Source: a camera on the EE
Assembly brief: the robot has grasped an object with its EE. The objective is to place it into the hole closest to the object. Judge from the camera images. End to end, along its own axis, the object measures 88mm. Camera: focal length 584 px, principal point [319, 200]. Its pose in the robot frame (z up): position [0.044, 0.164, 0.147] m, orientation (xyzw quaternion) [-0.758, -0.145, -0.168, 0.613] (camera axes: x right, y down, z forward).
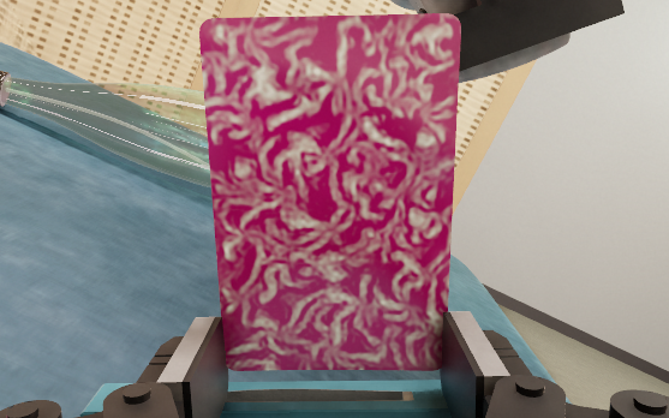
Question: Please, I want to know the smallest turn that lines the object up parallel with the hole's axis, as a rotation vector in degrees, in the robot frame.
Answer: [-4, 0, -2]
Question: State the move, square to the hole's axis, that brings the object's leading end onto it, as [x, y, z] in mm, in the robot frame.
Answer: [-11.9, -1.6, -6.1]
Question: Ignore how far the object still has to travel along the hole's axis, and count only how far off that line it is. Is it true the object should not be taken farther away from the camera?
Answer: Yes
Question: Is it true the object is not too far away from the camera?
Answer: No
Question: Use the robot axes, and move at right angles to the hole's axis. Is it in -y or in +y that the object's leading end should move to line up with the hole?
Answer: -y
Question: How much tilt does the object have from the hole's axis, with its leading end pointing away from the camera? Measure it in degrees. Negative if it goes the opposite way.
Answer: +4.8
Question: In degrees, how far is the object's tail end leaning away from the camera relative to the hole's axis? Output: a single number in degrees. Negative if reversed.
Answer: -4.8
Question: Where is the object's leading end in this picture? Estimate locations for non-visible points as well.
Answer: [334, 370]
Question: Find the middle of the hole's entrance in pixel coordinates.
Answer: [283, 395]
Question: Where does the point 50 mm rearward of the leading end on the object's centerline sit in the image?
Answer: [332, 184]
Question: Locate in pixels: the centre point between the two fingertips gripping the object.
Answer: [333, 354]
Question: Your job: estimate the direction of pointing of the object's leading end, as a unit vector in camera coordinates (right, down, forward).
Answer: [0.02, 0.96, 0.29]
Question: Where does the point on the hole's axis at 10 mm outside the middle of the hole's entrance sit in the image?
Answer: [282, 359]
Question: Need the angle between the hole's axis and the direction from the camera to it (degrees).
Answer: 59.8°
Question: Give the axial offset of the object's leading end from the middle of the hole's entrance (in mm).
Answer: 6.0 mm
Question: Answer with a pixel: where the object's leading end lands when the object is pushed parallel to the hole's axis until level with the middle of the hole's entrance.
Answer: [335, 391]
